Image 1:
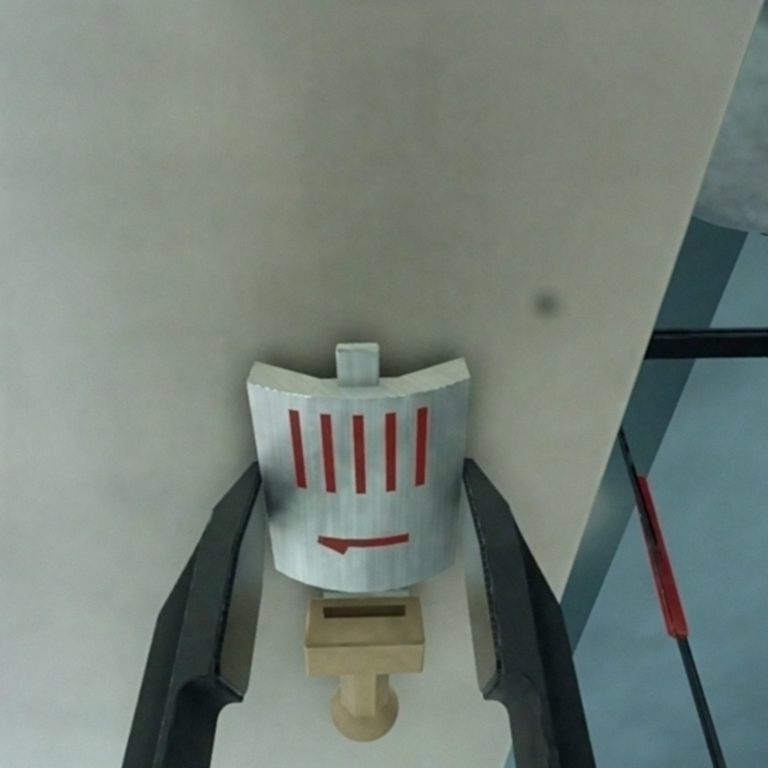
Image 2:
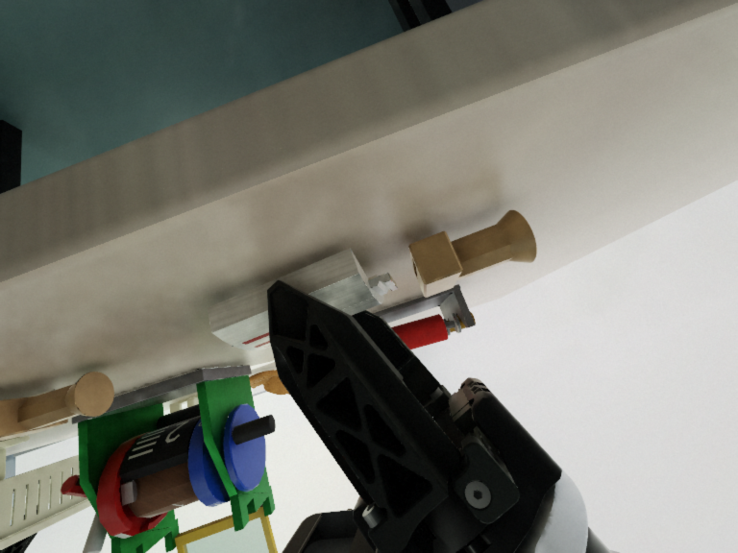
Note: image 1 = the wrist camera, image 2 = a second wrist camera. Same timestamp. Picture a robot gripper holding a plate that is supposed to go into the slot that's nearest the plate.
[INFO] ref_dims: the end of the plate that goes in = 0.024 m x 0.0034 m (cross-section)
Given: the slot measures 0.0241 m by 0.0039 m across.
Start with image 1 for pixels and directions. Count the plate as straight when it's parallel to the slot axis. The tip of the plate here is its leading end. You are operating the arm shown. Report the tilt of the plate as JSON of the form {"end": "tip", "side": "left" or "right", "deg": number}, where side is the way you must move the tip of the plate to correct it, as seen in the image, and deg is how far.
{"end": "tip", "side": "left", "deg": 2}

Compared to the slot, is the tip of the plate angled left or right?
Right.

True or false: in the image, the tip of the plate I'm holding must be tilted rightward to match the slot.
False

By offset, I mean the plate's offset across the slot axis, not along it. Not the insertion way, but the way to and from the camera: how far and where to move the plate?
1.9 mm farther from the camera
